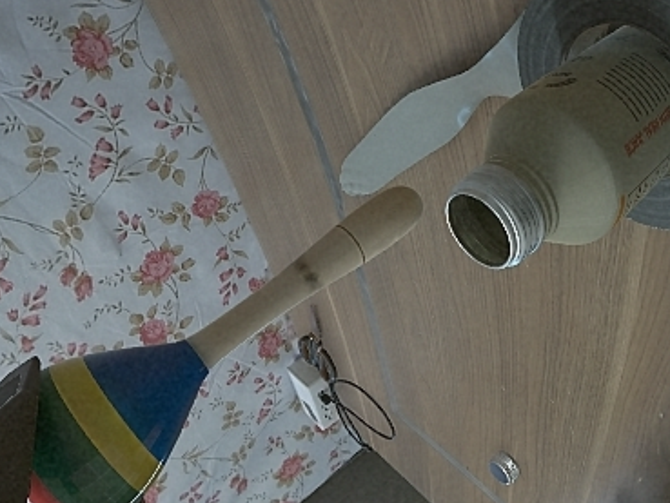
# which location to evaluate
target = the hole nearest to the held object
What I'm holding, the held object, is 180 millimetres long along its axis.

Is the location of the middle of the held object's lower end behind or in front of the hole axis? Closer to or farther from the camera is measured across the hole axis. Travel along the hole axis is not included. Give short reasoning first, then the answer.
Leading end at (417, 196), hole at (477, 231)
Gap along the axis ≈ 8.6 mm
Pushed straight in, it lands at (432, 185)
Its miss has a component of 8.7 px away from the viewer
Scale that way ≈ 1.51 px/mm
Offset = 8.7 / 1.51 = 5.8 mm
Answer: Behind
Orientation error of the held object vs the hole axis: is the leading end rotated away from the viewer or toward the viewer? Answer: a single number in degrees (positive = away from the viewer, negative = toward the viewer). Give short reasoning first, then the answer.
Leading end at (417, 196)
50 mm back along its center line: (314, 270)
If it were straight, that would be at (317, 268)
The difference has a component of 3.9 px away from the viewer
At about 1.07 px/mm, that's 3.9 / 1.07 = 3.6 mm
Its tail end leans asin(3.6 / 50) = 4° that way, so its leading end points toward the viewer
Answer: -4
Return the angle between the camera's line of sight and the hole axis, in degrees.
54
